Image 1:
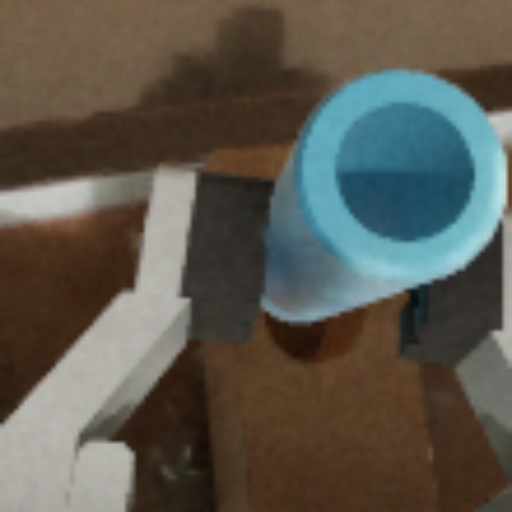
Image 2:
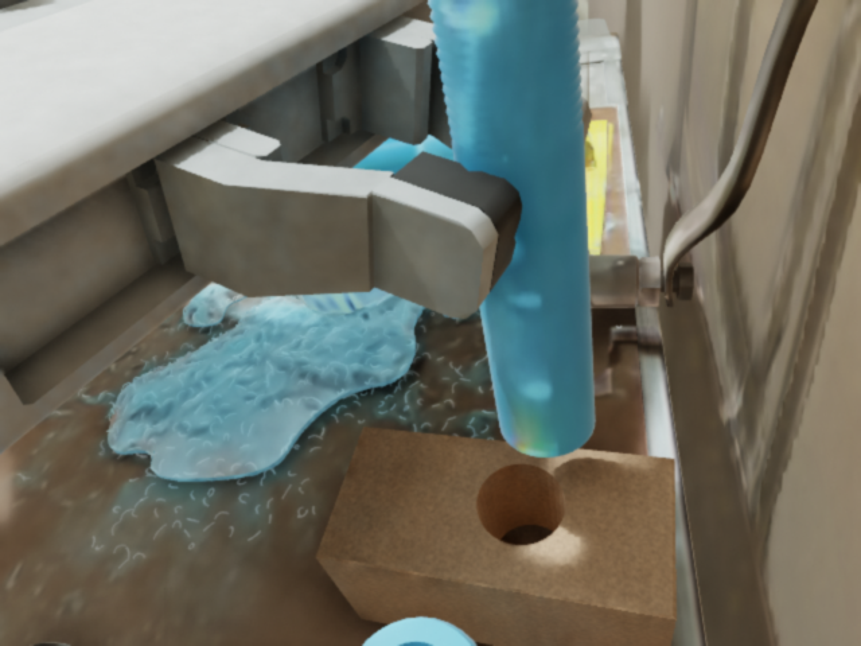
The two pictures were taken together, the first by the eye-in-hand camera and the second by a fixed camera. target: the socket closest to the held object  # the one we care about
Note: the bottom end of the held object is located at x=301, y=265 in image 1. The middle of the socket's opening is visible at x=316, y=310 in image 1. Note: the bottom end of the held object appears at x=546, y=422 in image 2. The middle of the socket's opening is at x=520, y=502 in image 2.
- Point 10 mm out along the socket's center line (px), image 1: x=328, y=305
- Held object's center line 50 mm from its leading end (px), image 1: x=337, y=232
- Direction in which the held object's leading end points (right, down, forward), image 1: [-0.23, 0.18, 0.96]
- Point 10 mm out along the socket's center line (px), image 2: x=516, y=481
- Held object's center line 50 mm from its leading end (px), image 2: x=526, y=224
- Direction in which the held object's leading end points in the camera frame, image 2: [0.18, 0.78, 0.60]
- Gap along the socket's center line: 24 mm
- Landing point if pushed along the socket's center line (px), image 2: x=552, y=477
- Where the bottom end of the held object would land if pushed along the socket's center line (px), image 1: x=274, y=280

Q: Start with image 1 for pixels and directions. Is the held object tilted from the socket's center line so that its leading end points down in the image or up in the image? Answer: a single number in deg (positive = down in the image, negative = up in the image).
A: -3

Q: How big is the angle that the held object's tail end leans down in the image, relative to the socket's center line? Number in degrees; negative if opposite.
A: +3

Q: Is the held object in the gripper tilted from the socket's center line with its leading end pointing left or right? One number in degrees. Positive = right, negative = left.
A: +8

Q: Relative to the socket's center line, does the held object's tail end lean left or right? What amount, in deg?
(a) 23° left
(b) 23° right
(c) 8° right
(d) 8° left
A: d

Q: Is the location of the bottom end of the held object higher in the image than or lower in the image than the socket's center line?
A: Higher

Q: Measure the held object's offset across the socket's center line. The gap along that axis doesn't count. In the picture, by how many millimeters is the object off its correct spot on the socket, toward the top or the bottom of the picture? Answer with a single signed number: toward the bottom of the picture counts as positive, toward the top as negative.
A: -6 mm
